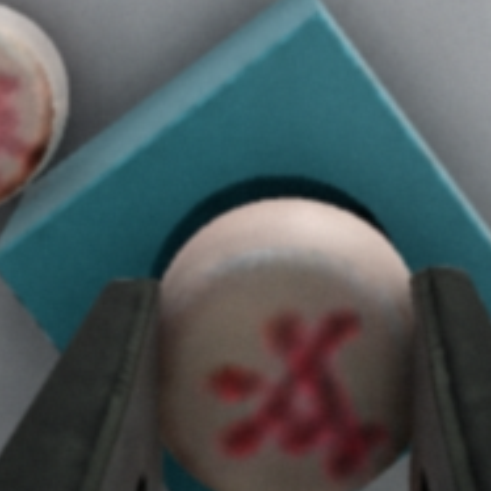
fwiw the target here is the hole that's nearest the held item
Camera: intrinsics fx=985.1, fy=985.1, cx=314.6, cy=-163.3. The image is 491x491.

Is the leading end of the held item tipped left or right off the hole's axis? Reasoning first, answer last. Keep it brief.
Leading end at [288, 318]
10 mm back along its center line: [285, 384]
If it were straight, that would be at [294, 374]
The difference has a component of 9.8 px left
At about 11.3 px/mm, that's 9.8 / 11.3 = 0.9 mm
Its tail end leans asin(0.9 / 10) = 5° that way, so its leading end points right
So: Right
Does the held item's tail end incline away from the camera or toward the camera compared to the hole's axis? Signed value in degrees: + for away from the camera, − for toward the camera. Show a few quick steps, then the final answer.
Leading end at [288, 318]
10 mm back along its center line: [285, 384]
If it were straight, that would be at [294, 374]
The difference has a component of 9.1 px away from the camera
At about 11.14 px/mm, that's 9.1 / 11.14 = 0.8 mm
Its tail end leans asin(0.8 / 10) = 5° that way, so its leading end points toward the camera
So: 5
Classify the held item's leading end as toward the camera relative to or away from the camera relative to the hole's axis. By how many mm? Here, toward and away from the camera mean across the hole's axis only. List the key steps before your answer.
Leading end at [288, 318], hole at [276, 304]
Gap along the axis ≈ 16.5 mm
Pushed straight in, it lands at [280, 247]
Its miss has a component of 56.0 px toward the camera
Scale that way ≈ 8.58 px/mm
Offset = 56.0 / 8.58 = 6.5 mm
So: Toward, 6.5 mm
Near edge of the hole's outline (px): [263, 175]
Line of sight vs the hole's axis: 26°
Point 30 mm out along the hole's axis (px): [292, 474]
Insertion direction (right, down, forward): [-0.08, -0.01, 1.00]
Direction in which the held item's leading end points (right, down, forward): [-0.01, -0.10, 0.99]
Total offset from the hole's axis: 6.6 mm
